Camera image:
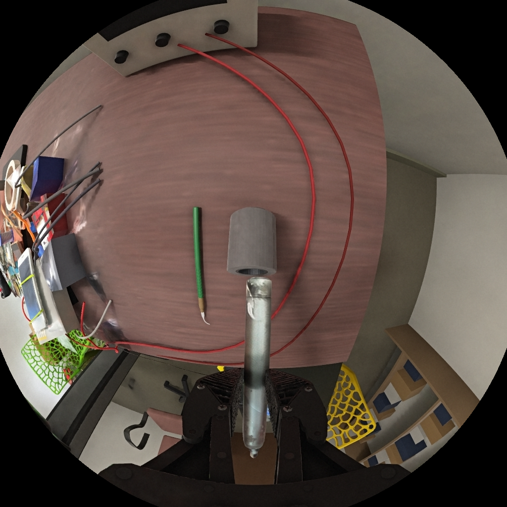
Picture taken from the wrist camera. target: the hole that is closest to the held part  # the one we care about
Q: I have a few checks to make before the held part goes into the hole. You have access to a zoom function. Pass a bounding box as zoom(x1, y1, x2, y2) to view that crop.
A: zoom(200, 250, 320, 370)
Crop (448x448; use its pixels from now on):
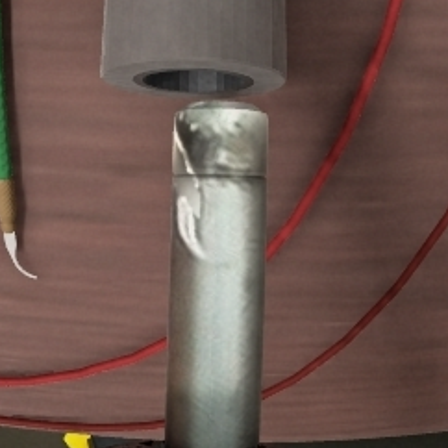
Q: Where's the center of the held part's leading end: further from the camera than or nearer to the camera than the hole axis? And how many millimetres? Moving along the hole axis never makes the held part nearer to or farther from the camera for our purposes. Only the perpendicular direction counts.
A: Further, 6.1 mm
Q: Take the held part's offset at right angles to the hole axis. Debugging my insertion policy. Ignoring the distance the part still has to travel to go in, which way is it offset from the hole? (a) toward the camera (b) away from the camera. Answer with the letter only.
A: b
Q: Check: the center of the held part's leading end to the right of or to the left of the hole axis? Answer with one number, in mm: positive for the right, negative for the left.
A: 6.5
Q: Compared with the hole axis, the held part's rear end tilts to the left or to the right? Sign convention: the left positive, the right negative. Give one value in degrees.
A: 0
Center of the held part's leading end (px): (221, 105)
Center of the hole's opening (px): (193, 81)
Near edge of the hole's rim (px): (192, 70)
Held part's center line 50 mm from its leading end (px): (215, 322)
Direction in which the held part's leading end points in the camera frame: [0.03, -0.96, 0.27]
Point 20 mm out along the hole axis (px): (191, 171)
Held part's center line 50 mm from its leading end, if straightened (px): (217, 323)
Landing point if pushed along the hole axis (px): (221, 87)
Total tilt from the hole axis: 2°
